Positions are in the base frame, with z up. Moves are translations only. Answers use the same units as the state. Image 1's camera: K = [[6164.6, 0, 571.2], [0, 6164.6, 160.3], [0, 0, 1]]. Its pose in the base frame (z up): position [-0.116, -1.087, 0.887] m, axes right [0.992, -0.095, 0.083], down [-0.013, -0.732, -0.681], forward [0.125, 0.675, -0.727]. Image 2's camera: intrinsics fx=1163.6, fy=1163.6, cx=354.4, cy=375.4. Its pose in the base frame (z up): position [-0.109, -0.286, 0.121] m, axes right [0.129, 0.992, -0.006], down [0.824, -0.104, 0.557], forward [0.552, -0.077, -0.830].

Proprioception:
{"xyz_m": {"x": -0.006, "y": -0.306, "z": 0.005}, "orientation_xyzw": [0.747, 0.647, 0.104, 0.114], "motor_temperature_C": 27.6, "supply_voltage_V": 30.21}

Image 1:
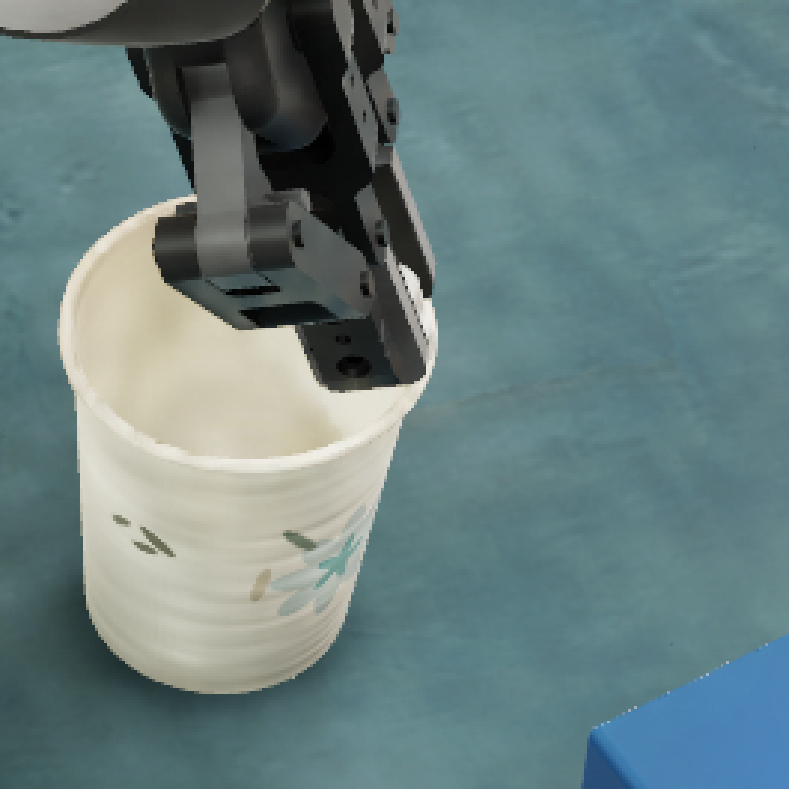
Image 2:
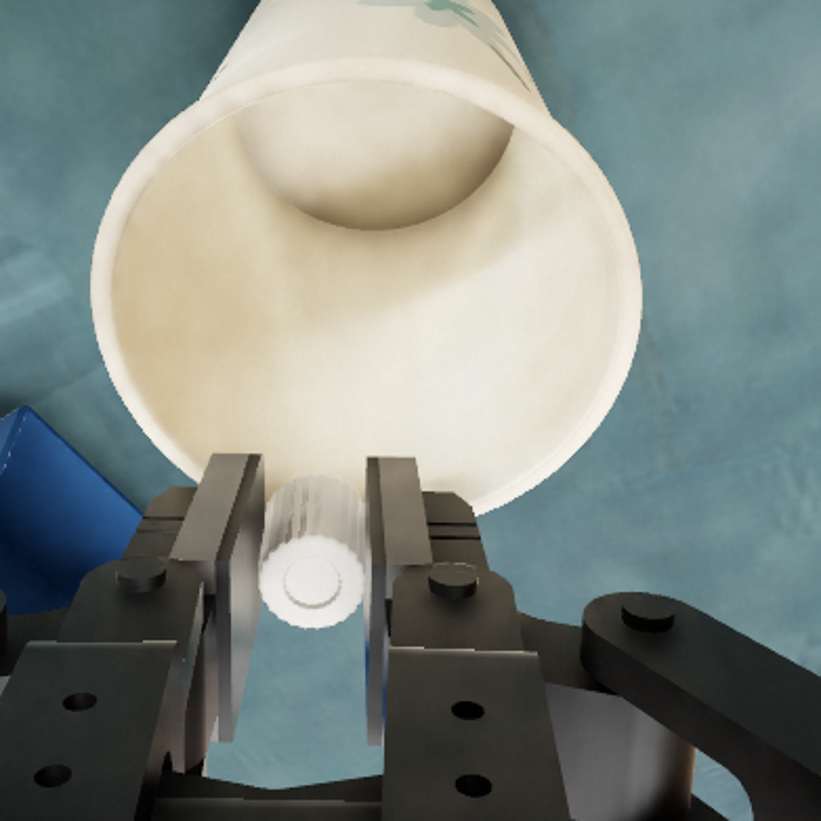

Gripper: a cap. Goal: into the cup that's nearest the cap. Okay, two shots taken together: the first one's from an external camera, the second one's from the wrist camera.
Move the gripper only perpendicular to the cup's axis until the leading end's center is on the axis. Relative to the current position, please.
{"x": -0.028, "y": 0.011, "z": 0.000}
